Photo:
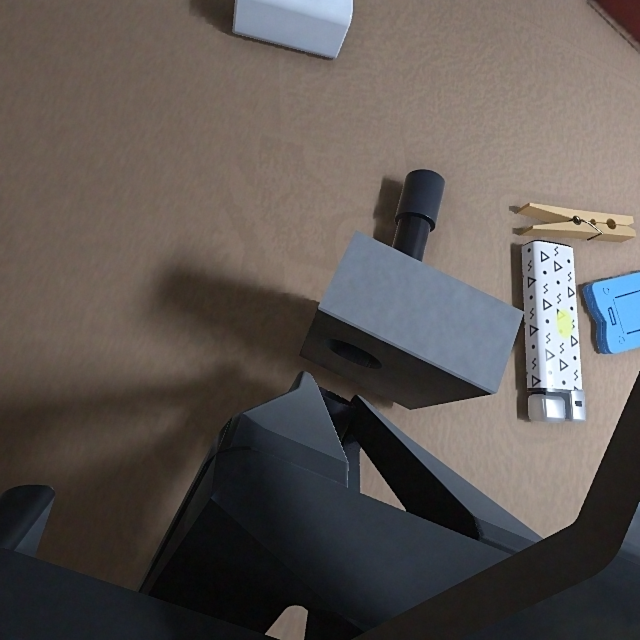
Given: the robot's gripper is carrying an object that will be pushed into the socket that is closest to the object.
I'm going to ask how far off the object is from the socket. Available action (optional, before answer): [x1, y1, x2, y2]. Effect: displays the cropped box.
[290, 330, 400, 440]
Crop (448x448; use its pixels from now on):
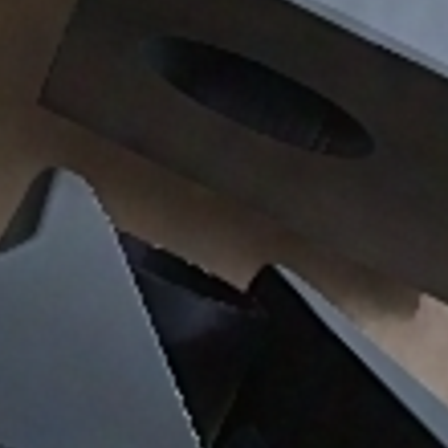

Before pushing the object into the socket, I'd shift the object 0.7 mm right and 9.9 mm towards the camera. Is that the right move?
No. Swing the object's tail end 15.8° towards the camera, pivoting on its leading end. Then make that move, and guide it straight in.

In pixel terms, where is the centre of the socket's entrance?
(255, 98)

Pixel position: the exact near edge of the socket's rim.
(269, 67)

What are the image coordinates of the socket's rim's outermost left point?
(138, 45)

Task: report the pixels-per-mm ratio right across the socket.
13.4

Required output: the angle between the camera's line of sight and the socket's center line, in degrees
75.6

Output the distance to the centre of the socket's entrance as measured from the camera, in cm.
13.2 cm

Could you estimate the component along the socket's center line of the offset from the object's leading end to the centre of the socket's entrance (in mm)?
12.7

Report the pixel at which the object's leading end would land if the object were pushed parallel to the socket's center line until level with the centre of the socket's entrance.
(234, 122)
